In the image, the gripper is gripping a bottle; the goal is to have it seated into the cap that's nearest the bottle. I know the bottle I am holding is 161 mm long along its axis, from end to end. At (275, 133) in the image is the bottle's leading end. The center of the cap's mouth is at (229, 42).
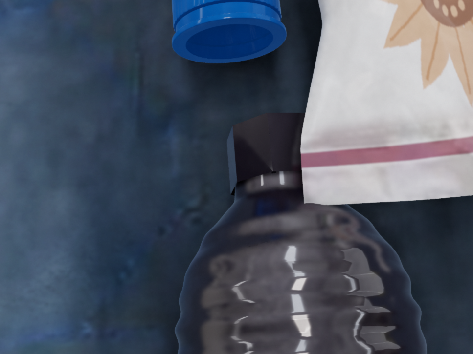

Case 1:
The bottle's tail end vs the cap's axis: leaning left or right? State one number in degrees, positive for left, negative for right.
0.5

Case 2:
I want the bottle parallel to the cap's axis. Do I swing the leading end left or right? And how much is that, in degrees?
0.5° left

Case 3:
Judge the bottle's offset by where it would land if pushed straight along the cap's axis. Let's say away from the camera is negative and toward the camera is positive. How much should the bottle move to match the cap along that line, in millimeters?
-9.1 mm

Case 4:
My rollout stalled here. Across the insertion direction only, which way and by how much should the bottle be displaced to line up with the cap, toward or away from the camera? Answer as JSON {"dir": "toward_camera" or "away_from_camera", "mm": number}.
{"dir": "away_from_camera", "mm": 9.1}

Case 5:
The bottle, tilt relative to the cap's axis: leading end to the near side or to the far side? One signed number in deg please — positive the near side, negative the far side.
-11.2

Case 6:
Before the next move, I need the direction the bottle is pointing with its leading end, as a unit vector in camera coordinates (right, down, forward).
[-0.07, -0.95, 0.30]

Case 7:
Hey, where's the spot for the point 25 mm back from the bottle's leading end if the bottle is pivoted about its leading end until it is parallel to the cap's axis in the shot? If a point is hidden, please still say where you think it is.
(286, 229)

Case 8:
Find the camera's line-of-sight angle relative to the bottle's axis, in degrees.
67.0

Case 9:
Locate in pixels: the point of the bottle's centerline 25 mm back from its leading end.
(285, 226)

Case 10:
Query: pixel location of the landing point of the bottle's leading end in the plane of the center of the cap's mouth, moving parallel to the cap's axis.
(264, 25)

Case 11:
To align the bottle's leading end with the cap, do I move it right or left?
left

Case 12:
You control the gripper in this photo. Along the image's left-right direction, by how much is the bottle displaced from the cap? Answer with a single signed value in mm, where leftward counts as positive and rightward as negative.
-9.9 mm
